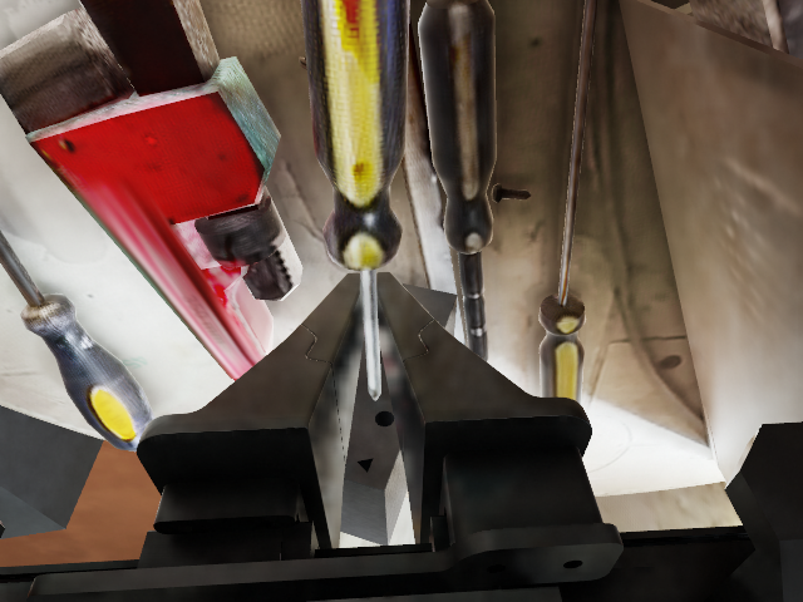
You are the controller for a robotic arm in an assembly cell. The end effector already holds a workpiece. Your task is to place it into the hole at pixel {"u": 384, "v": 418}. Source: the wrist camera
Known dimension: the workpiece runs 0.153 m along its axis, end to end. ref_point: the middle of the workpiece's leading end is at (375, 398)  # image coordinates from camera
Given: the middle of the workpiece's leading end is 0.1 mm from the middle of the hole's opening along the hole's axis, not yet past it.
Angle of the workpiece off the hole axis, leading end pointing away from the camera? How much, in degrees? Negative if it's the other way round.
+1

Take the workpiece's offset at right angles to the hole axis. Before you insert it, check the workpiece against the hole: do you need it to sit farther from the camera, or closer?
Closer

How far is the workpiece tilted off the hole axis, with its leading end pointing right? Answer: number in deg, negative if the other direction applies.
-1

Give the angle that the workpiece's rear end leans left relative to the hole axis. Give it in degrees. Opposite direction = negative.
-1

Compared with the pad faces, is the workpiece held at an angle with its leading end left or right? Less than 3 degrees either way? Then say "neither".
neither
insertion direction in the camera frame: [0.01, 0.73, 0.68]
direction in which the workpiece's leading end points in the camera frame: [-0.02, 0.73, 0.69]
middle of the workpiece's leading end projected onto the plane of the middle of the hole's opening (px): (375, 398)
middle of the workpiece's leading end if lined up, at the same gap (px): (384, 418)
